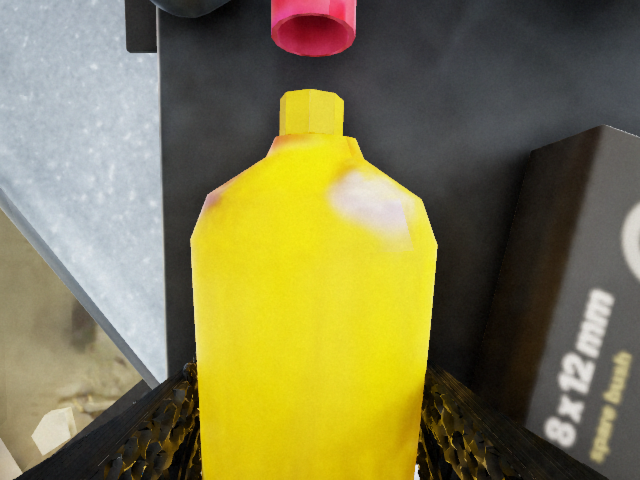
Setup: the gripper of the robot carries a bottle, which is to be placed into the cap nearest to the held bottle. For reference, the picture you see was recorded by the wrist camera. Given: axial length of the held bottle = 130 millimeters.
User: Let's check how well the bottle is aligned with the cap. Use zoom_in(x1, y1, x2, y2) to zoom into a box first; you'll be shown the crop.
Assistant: zoom_in(140, 10, 500, 370)
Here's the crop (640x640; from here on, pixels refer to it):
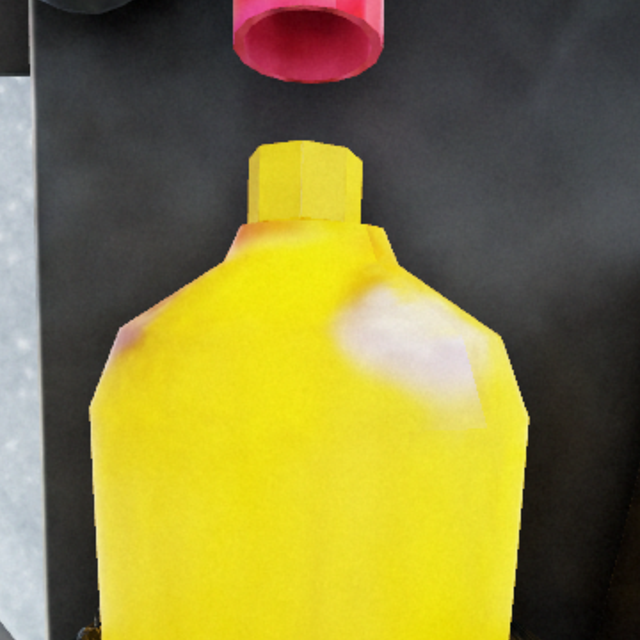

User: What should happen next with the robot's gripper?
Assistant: It's lined up and straight, so push it straight in.
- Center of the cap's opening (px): (307, 47)
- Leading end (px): (305, 160)
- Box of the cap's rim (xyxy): [244, 8, 371, 78]
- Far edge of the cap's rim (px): (306, 78)
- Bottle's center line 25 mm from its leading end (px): (301, 346)
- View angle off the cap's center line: 63 deg
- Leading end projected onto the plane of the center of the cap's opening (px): (309, 45)
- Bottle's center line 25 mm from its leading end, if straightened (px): (299, 346)
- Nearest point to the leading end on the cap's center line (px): (303, 162)
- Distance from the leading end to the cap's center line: 0.7 mm
